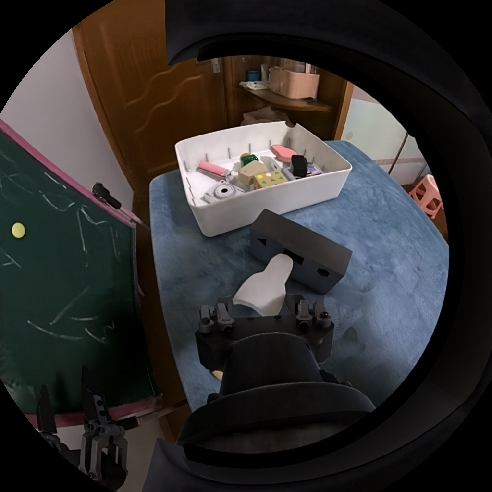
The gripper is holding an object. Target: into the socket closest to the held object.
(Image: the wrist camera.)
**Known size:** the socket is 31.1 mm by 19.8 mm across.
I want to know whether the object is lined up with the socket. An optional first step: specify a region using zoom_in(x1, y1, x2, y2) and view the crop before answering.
zoom_in(220, 230, 330, 340)
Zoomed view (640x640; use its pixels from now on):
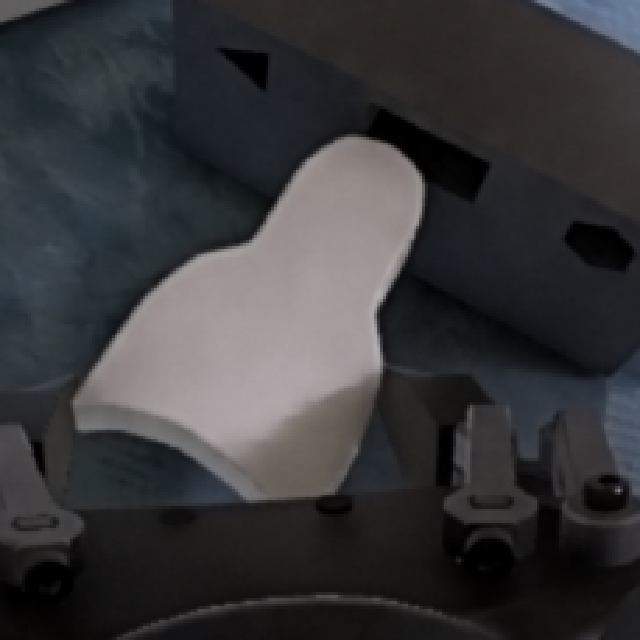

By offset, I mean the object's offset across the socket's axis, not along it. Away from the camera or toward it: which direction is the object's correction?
Toward the camera.

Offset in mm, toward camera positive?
-2.4 mm

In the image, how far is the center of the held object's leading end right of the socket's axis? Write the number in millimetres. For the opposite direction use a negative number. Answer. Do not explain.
-6.4

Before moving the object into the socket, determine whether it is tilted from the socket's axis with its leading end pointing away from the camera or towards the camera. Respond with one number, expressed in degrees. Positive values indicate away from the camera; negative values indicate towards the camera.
1

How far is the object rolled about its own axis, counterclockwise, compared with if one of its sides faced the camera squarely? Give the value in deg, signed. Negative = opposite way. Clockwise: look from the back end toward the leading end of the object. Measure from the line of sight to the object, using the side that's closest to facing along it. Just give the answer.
9
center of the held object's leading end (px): [385, 163]
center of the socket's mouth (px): [422, 154]
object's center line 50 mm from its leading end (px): [275, 336]
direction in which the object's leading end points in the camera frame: [0.55, -0.70, 0.45]
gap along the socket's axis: 5.8 mm
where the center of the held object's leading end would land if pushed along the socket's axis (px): [396, 144]
